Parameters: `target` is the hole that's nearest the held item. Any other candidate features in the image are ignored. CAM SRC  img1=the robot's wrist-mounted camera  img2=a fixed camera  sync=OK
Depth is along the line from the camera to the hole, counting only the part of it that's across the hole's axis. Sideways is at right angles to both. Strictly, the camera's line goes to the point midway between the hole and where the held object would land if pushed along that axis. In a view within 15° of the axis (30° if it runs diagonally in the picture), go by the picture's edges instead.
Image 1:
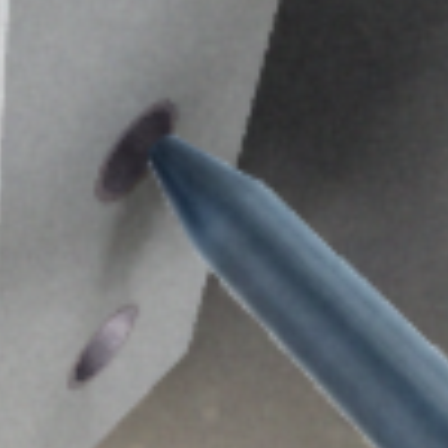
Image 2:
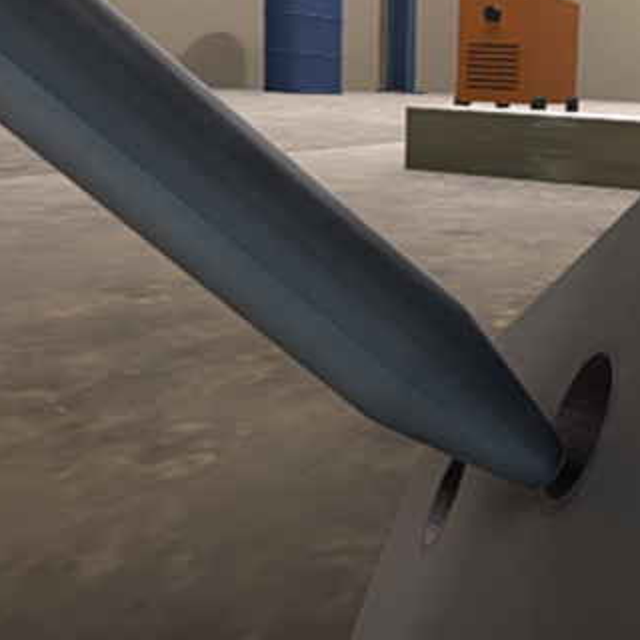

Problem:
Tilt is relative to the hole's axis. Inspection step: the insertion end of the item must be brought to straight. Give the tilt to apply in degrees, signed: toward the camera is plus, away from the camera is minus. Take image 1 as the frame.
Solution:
15°

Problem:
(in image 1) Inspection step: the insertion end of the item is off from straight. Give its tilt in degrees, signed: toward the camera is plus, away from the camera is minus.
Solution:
-15°

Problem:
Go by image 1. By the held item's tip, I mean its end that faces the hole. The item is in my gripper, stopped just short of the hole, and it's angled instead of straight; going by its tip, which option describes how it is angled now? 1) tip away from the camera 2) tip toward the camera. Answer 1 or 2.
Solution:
1

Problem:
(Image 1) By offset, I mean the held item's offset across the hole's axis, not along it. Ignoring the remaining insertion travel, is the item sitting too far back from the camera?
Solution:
Yes.

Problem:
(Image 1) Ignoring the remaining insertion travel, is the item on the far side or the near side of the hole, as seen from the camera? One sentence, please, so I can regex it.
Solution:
It is on the far side.

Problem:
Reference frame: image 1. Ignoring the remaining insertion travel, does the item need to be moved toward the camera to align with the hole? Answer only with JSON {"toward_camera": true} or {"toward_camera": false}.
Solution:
{"toward_camera": true}

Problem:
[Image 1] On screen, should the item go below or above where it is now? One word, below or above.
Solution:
below

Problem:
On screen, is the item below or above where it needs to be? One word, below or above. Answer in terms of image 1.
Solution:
above

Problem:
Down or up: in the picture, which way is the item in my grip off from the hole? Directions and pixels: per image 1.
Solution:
up

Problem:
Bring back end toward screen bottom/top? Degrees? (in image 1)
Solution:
Toward screen top, 7°

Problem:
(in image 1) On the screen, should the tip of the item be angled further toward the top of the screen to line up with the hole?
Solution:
No

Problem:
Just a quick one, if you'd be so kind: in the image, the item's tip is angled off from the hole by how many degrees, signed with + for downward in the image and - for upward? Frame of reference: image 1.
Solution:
-7°
